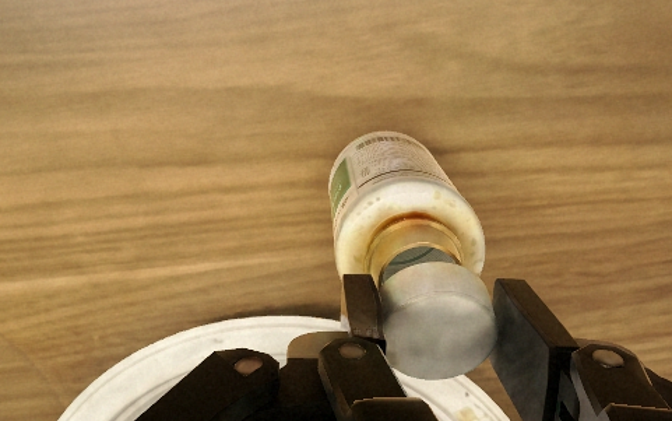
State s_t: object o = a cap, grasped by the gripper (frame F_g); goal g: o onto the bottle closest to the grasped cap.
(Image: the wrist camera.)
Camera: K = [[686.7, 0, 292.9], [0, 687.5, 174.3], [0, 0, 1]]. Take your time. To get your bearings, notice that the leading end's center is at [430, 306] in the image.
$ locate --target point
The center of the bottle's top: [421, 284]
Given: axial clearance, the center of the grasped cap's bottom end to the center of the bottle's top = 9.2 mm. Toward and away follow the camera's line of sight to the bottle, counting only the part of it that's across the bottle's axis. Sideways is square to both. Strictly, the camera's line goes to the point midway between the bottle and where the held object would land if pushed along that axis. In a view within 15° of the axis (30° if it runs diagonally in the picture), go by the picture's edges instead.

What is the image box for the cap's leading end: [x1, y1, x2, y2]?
[371, 259, 488, 349]
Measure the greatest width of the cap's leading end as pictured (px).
118 px
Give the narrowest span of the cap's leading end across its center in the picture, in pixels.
88 px
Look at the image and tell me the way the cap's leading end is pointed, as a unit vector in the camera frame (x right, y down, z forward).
[0.00, -0.50, 0.87]
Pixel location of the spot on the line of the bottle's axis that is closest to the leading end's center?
[427, 299]
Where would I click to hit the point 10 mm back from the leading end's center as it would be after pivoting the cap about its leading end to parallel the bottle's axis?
[437, 326]
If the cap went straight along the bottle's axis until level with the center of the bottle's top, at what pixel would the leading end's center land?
[424, 290]
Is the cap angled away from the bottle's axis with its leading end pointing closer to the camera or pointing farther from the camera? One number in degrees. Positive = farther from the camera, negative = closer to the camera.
-15
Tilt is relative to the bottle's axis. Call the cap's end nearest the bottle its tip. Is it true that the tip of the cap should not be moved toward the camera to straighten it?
Yes
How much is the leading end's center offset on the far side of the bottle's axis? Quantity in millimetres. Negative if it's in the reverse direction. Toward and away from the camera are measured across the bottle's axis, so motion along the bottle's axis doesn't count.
1.8
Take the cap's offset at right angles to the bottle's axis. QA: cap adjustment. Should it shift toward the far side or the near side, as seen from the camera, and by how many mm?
Near side, 1.8 mm
